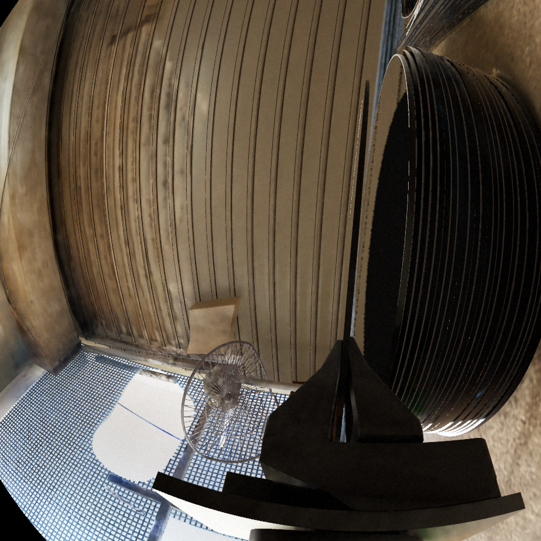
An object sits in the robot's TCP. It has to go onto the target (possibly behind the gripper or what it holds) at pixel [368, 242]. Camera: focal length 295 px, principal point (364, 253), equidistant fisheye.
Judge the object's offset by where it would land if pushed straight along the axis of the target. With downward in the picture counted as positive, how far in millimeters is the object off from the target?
+26 mm

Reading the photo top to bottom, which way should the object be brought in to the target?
Toward the top
